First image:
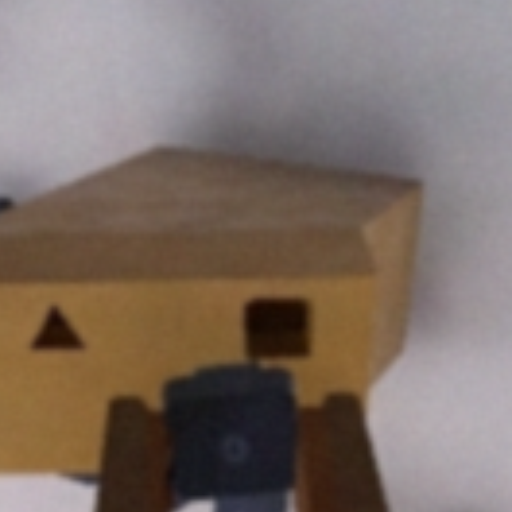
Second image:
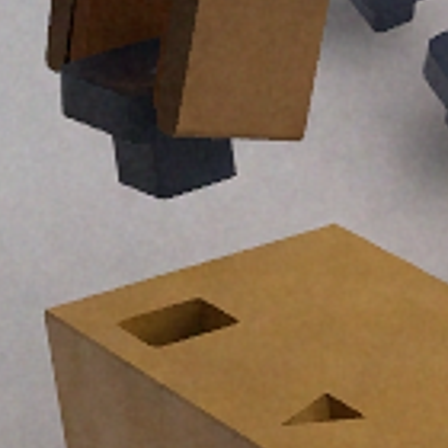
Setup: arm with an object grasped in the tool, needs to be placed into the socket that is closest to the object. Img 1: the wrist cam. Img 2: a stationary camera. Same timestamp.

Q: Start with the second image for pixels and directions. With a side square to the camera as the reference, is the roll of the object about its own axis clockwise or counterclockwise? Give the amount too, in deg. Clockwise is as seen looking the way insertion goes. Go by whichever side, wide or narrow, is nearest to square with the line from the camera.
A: Counterclockwise, 30°
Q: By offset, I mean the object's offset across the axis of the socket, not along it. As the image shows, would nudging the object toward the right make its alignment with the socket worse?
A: Yes
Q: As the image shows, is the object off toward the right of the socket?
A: Yes
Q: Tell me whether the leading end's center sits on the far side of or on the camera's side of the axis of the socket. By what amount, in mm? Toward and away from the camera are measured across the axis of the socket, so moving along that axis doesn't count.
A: Camera's side, 7.6 mm
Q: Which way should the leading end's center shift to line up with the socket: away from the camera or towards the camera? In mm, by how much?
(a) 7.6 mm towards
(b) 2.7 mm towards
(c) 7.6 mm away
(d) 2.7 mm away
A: c
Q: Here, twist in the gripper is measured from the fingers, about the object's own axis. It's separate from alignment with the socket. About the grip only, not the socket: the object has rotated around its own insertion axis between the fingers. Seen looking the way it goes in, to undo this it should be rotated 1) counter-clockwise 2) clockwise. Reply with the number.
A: 2
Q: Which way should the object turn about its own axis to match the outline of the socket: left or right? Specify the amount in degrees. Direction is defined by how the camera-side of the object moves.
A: Left, 6°
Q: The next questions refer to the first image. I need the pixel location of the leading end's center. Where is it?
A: [229, 392]
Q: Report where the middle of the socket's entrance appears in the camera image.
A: [279, 329]
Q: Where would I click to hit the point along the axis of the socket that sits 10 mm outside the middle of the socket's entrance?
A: [285, 367]
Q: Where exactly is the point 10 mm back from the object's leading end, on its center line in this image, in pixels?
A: [233, 439]
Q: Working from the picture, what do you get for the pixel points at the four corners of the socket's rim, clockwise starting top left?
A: [245, 300], [314, 299], [311, 357], [244, 359]
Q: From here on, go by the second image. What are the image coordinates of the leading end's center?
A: [177, 178]
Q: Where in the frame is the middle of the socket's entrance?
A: [177, 322]
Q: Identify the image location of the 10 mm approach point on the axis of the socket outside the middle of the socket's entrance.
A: [162, 226]
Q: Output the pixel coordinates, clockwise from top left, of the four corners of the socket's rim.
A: [112, 322], [199, 296], [242, 322], [154, 349]
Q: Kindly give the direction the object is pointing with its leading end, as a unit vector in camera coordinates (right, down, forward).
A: [0.10, 0.90, 0.42]
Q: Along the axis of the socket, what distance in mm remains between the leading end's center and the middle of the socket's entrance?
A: 17.3 mm
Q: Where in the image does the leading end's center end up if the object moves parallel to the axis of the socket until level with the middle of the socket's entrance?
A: [203, 346]
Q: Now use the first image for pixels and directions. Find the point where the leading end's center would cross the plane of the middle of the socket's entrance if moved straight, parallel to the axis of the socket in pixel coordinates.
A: [223, 324]
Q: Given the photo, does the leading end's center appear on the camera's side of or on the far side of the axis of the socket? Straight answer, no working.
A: Camera's side
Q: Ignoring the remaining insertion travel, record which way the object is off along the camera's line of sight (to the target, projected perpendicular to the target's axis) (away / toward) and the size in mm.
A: Toward, 2.0 mm
